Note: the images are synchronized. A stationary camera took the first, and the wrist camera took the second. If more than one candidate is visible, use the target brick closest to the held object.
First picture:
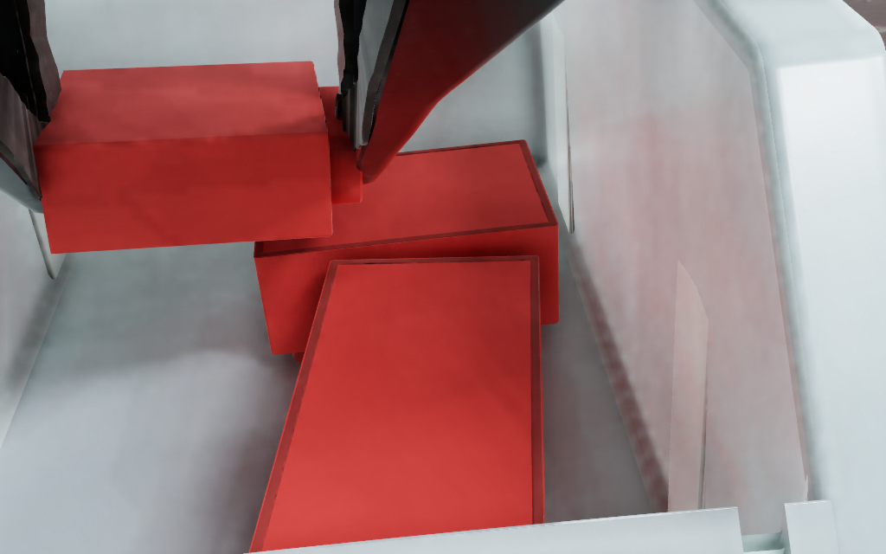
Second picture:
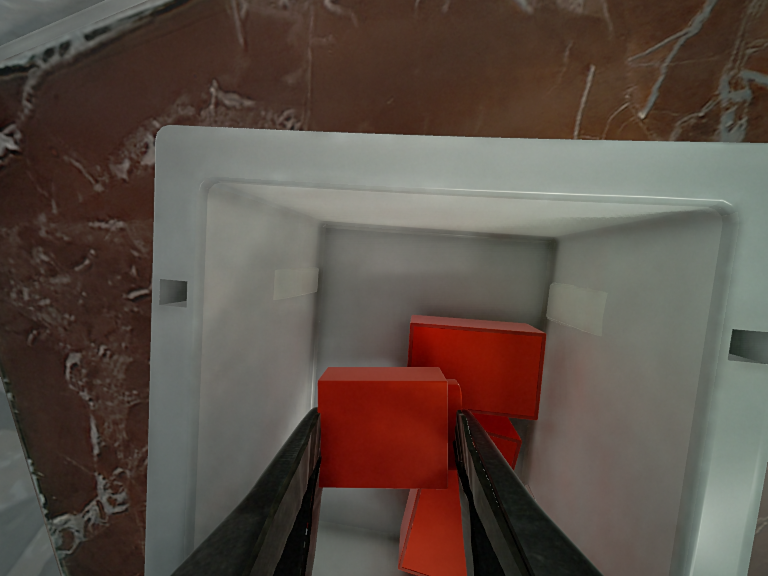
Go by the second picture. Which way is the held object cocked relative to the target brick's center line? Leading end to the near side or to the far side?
far side

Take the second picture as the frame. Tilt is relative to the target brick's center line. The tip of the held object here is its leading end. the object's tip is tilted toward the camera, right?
no

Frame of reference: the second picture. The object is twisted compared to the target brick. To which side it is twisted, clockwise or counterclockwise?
Counterclockwise

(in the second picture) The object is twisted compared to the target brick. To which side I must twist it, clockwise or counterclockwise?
Clockwise

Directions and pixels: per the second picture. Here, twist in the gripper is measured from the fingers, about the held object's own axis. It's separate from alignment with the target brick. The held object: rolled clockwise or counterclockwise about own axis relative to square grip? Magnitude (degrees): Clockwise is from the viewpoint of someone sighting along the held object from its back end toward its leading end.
clockwise, 1 degree

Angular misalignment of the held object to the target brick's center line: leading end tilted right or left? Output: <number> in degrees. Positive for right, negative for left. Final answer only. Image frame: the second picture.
-5

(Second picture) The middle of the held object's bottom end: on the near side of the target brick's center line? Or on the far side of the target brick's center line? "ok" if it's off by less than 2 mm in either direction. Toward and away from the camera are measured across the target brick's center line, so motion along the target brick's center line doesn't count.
far side
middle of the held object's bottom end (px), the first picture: (197, 199)
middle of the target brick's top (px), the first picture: (400, 193)
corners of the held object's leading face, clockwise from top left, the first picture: (78, 164), (317, 152), (333, 237), (50, 256)
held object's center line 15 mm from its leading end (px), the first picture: (187, 104)
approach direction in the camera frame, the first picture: [0.06, 0.84, 0.54]
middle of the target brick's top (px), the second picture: (473, 370)
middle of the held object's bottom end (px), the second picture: (383, 412)
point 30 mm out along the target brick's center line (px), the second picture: (493, 409)
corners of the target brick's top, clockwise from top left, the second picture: (409, 321), (547, 332), (538, 421), (404, 406)
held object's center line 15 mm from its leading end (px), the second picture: (382, 433)
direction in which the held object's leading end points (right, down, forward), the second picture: [0.03, -0.01, 1.00]
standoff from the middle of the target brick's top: 10.3 mm
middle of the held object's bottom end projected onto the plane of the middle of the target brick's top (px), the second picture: (386, 399)
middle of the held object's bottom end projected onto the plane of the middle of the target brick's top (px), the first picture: (209, 256)

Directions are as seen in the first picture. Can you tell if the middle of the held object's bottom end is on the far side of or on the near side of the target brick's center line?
near side

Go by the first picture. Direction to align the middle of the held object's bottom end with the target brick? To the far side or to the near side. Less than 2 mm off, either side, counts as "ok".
far side
